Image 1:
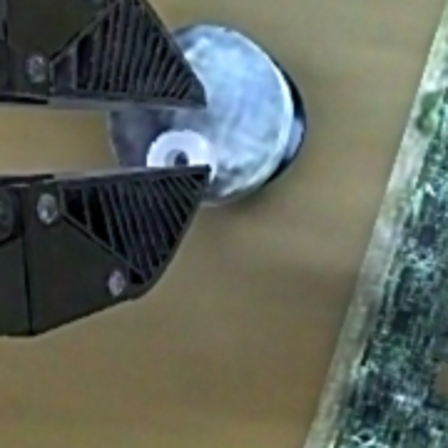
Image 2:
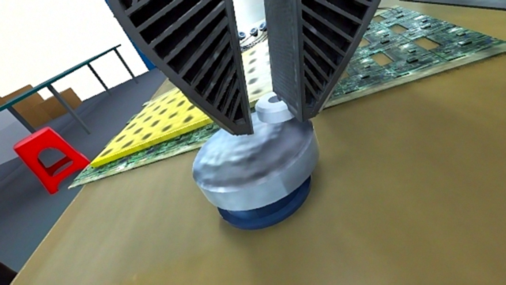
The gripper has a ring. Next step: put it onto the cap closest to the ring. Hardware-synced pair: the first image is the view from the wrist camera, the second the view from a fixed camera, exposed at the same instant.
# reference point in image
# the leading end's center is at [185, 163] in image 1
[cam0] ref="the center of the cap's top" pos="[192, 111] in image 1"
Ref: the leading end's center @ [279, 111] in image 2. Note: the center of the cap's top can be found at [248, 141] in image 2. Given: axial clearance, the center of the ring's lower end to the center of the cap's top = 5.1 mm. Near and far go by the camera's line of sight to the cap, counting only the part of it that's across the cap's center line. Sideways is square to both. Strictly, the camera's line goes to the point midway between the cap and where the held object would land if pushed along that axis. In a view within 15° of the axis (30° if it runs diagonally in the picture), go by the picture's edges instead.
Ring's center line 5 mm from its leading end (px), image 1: [176, 161]
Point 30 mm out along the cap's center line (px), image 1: [136, 73]
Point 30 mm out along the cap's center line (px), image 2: [210, 64]
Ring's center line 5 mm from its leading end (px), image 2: [276, 98]
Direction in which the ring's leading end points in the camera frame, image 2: [0.27, 0.81, 0.52]
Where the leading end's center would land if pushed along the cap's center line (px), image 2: [284, 123]
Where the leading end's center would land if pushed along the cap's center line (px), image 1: [194, 167]
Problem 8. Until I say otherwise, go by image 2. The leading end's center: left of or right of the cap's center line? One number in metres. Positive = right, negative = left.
0.0144
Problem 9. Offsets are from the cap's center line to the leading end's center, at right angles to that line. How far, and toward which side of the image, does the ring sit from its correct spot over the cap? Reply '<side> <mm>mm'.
right 14.4mm
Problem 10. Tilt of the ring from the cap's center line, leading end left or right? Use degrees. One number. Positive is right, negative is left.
-7
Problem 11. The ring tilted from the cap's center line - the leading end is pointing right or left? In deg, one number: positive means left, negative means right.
7
